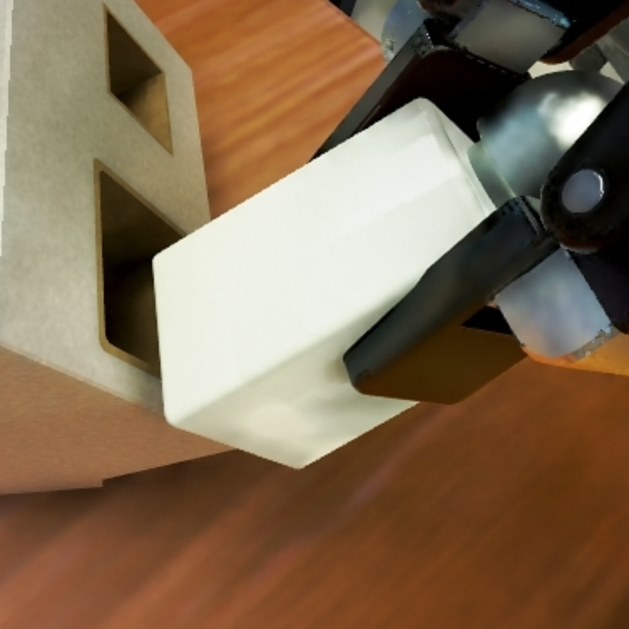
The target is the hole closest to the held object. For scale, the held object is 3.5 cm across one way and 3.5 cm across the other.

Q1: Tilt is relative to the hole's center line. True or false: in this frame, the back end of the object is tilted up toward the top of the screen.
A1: True
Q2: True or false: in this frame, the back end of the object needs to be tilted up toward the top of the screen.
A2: False
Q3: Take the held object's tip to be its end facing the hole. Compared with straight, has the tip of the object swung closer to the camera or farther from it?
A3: farther
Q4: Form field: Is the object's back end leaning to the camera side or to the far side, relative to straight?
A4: The back end leans 11° to the camera side.
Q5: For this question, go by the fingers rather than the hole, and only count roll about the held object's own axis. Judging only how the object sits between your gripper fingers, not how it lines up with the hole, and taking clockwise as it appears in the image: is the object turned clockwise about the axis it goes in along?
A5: Yes
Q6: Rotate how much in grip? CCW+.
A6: +2°
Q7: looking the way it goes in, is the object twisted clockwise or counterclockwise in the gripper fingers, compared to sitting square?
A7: clockwise
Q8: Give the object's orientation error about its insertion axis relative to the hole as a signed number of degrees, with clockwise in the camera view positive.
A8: 7°
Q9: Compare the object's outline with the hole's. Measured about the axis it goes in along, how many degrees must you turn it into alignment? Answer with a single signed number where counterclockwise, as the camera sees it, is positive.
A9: +7 degrees
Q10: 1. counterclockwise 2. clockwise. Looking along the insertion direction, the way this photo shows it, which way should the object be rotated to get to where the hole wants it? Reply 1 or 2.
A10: 1
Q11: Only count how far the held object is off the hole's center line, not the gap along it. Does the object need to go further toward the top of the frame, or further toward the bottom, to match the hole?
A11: Further toward the top
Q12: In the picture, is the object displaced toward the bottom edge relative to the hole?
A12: Yes
